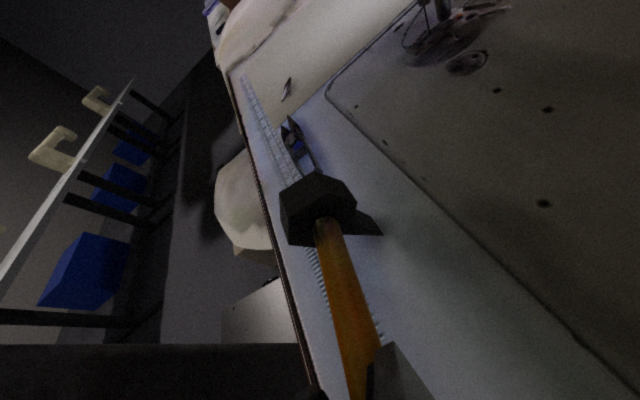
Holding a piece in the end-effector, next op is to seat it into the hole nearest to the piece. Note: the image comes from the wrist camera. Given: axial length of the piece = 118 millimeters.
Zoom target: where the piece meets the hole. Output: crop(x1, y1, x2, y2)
crop(270, 180, 400, 310)
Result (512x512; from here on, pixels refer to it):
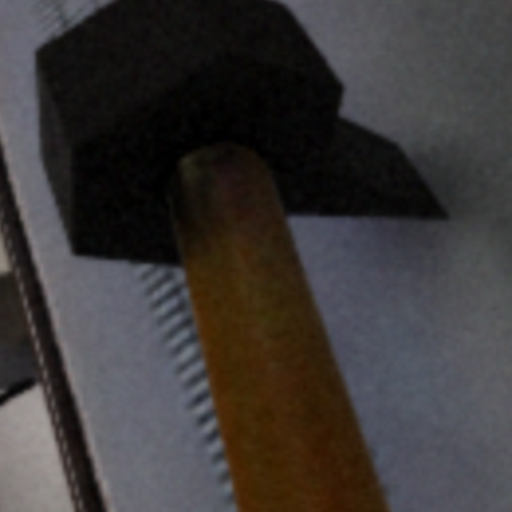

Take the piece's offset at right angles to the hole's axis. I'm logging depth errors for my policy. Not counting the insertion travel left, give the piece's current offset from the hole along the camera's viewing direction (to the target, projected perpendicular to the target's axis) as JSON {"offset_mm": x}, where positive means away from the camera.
{"offset_mm": -4.3}

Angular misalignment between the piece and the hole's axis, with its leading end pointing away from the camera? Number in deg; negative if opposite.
+15

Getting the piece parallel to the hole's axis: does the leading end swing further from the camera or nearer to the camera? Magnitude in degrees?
15° nearer

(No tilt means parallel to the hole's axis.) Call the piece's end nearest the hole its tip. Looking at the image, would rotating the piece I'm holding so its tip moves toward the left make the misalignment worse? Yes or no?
No

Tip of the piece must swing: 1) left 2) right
1

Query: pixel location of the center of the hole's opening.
(208, 175)

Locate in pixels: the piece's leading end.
(216, 179)

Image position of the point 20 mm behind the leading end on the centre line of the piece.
(255, 311)

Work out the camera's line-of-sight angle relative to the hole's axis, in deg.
54

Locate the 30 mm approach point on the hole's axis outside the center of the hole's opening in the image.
(322, 402)

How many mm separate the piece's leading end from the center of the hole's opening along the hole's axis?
4.1 mm

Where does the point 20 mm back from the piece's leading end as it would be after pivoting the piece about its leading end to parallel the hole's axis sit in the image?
(293, 329)

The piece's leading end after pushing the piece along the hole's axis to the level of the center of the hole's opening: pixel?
(203, 152)
